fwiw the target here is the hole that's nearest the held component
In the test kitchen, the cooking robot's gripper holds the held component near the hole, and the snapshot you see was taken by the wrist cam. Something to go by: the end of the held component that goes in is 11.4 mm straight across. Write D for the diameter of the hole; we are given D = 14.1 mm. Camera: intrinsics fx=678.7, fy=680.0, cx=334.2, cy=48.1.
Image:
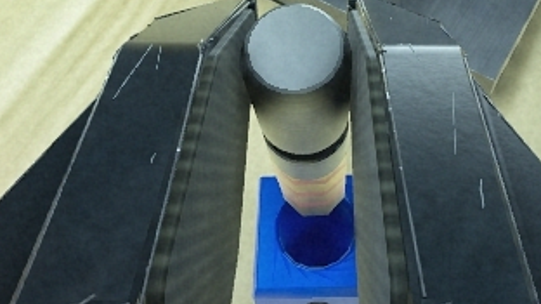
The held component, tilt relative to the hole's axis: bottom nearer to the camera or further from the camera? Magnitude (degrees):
11° further

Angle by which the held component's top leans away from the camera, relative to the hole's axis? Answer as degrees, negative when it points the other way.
-11

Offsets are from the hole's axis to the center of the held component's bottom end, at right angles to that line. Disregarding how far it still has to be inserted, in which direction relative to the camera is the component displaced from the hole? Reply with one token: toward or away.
away

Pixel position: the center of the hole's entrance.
[316, 228]

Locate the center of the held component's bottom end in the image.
[314, 185]

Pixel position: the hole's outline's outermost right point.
[355, 224]

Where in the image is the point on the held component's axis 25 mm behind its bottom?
[309, 151]

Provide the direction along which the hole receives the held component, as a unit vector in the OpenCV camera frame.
[0.01, 0.57, 0.82]

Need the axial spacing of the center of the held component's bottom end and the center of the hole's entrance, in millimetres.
4
